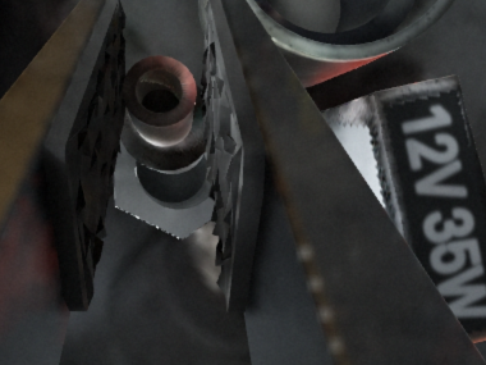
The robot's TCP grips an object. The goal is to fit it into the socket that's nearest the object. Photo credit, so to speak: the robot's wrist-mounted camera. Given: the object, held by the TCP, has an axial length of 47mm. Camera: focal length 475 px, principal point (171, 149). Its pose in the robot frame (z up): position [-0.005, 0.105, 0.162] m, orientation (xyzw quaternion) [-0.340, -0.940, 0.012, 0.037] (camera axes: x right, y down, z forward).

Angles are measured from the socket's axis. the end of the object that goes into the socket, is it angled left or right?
right
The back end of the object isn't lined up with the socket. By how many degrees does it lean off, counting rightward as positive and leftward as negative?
-6.2°
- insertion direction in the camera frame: [-0.06, 0.05, 1.00]
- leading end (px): (171, 137)
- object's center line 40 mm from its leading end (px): (161, 101)
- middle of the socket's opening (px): (177, 165)
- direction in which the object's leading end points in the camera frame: [0.05, 0.14, 0.99]
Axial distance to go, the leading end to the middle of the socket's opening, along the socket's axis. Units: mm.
Unclear from nearly end-on: probably 0 to 12 mm. A side view would settle it.
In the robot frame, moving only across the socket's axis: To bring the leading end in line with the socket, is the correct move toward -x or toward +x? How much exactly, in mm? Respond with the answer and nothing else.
+x, 3.2 mm
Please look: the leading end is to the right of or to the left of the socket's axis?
left
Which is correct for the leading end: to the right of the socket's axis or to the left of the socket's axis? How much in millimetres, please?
left, 1.9 mm
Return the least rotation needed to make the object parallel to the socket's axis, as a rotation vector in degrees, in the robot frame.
[-8, -1, 0]
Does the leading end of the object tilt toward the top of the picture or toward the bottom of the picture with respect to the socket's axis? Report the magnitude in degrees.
down, 5.3 degrees
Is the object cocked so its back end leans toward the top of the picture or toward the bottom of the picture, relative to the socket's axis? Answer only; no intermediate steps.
up
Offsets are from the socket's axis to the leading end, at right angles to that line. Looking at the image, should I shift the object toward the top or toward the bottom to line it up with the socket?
Shift it toward the bottom of the image.
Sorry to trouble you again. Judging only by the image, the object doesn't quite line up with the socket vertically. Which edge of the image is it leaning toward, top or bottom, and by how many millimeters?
Top, 7.3 mm
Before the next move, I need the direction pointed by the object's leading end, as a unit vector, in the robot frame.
[-0.02, 0.14, -0.99]
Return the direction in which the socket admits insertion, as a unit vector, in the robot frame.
[0.00, 0.00, -1.00]
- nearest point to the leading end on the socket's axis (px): (178, 165)
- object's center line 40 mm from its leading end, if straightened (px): (185, 121)
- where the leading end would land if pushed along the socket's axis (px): (170, 138)
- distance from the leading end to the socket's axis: 7.5 mm
